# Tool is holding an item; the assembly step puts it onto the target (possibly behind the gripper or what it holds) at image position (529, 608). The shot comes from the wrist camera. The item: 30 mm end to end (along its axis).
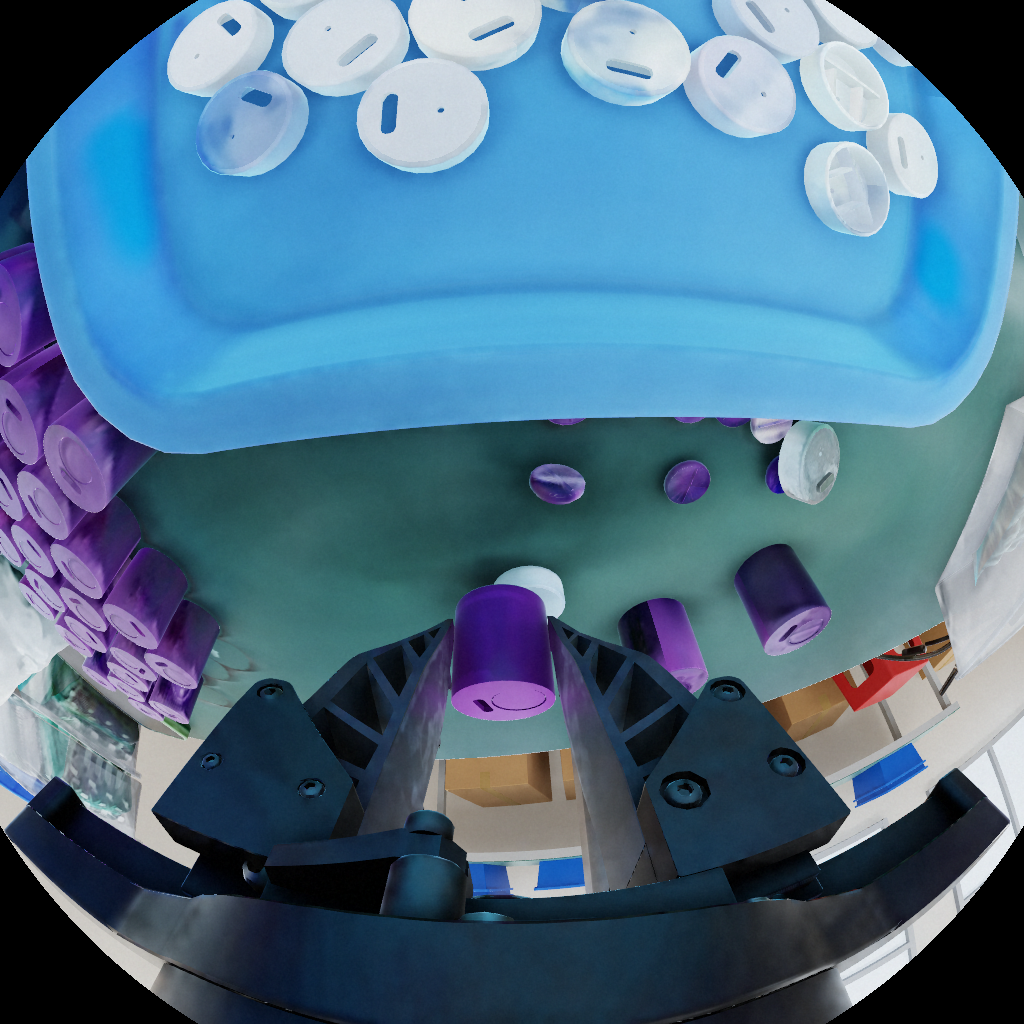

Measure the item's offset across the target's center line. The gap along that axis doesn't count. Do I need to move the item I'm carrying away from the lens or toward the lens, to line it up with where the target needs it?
I need to move it away from the lens.
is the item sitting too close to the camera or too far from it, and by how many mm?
too close to the camera, 3.0 mm
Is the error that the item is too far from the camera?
No
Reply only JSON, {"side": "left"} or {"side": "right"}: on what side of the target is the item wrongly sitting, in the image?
{"side": "left"}
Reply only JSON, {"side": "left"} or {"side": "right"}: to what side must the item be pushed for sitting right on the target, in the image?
{"side": "right"}
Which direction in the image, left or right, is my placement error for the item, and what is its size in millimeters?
Left, 8.8 mm
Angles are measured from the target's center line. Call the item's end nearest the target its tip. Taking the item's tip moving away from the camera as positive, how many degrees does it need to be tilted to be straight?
2°
